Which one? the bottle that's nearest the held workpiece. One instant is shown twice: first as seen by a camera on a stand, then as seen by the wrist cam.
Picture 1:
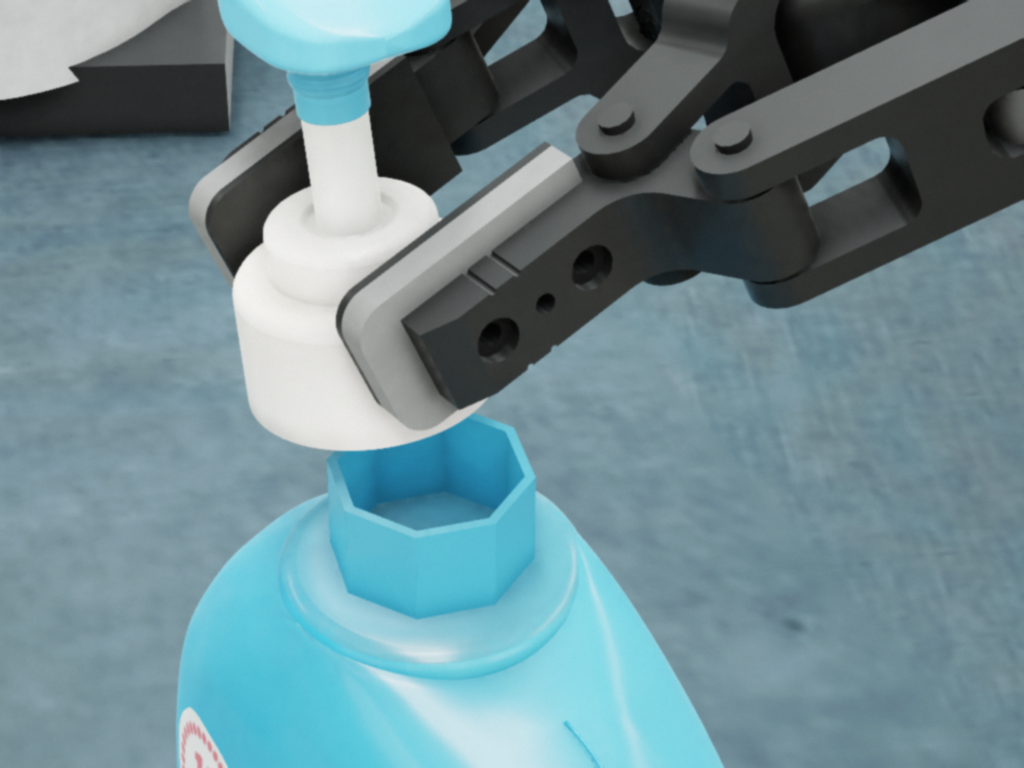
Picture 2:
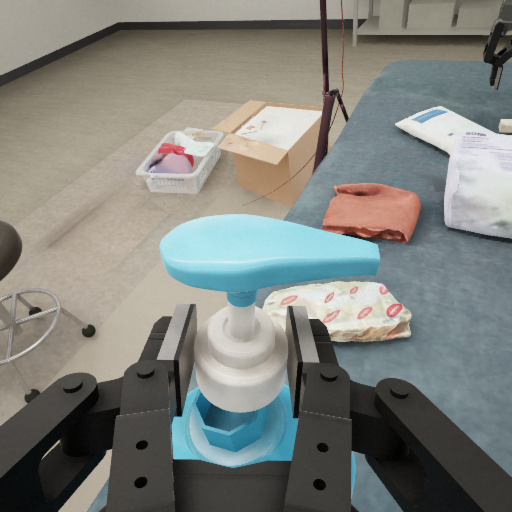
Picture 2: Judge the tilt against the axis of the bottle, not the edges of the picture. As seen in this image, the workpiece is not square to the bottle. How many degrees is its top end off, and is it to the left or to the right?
9 degrees, to the right
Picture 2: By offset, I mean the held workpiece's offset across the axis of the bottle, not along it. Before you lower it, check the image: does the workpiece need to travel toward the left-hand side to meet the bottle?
Yes
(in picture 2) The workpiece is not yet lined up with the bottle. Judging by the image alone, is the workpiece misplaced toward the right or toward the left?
Toward the right
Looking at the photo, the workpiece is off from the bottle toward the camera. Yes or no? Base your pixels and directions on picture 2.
No
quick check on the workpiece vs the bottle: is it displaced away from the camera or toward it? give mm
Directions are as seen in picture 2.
away from the camera, 2.4 mm
